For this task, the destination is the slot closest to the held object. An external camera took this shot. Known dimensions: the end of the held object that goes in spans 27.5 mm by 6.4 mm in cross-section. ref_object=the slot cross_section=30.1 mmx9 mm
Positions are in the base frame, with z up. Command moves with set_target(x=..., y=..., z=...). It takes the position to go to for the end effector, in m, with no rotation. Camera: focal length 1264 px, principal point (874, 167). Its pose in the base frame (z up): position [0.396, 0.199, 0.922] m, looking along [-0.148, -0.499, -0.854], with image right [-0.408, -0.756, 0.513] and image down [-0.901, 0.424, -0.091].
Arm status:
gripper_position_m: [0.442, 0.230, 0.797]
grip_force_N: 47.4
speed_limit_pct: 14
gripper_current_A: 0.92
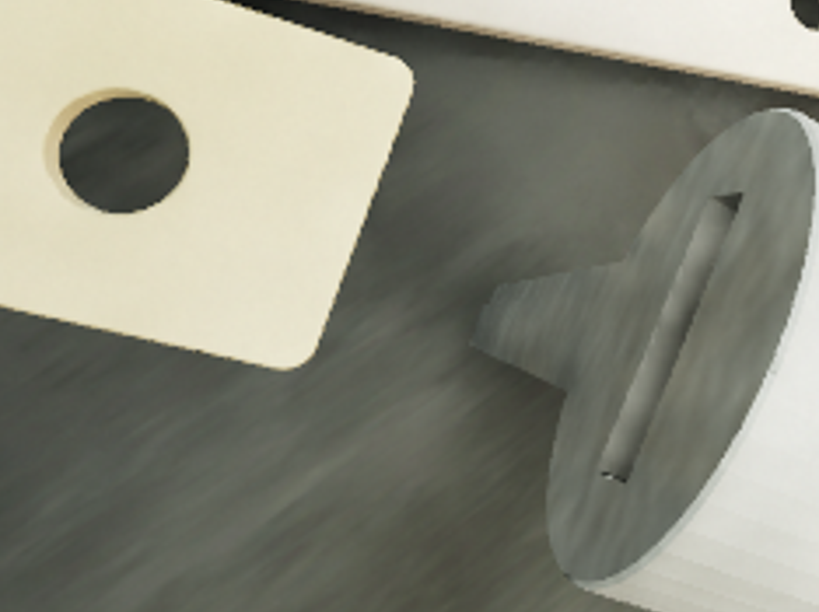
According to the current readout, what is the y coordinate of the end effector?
0.230

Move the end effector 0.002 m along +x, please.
set_target(x=0.444, y=0.230, z=0.797)

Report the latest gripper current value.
0.92 A

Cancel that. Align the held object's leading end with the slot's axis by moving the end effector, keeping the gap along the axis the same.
set_target(x=0.443, y=0.229, z=0.793)
